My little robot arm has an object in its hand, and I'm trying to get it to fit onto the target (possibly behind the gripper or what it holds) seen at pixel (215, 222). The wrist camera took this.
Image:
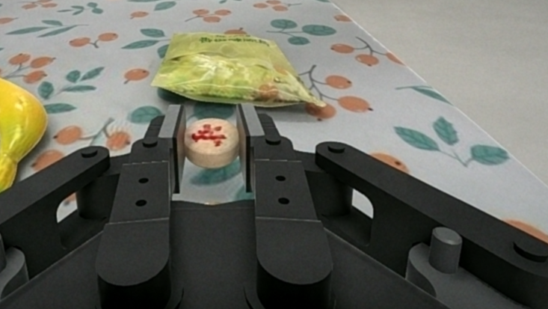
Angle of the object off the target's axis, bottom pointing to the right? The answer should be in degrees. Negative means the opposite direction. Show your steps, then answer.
Bottom at x=211, y=150
10 mm back along its center line: x=211, y=132
If it were straight, that would be at x=211, y=132
The difference has a component of 0.2 px to the left
At about 2.33 px/mm, that's 0.2 / 2.33 = 0.1 mm
Its top leans asin(0.1 / 10) = 1° that way, so its bottom points to the right
Final answer: 1
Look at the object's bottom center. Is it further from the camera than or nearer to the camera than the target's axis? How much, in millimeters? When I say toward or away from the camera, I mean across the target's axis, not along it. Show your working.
Bottom at x=211, y=150, target at x=215, y=222
Gap along the axis ≈ 28.0 mm
Pushed straight on, it lands at x=212, y=196
Its miss has a component of 25.4 px further from the camera
Scale that way ≈ 1.74 px/mm
Offset = 25.4 / 1.74 = 14.6 mm
Final answer: Further, 14.6 mm
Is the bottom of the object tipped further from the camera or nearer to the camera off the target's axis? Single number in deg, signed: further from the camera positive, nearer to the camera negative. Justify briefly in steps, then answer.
Bottom at x=211, y=150
10 mm back along its center line: x=211, y=132
If it were straight, that would be at x=211, y=132
The difference has a component of 0.1 px further from the camera
At about 1.42 px/mm, that's 0.1 / 1.42 = 0.1 mm
Its top leans asin(0.1 / 10) = 1° that way, so its bottom points nearer to the camera
Final answer: -1
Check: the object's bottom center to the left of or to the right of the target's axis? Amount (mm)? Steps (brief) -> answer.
Bottom at x=211, y=150, target at x=215, y=222
Gap along the axis ≈ 28.0 mm
Pushed straight on, it lands at x=212, y=196
Its miss has a component of 1.8 px to the left
Scale that way ≈ 2.17 px/mm
Offset = 1.8 / 2.17 = 0.8 mm
Final answer: Left, 0.8 mm
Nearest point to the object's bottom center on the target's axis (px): x=214, y=174
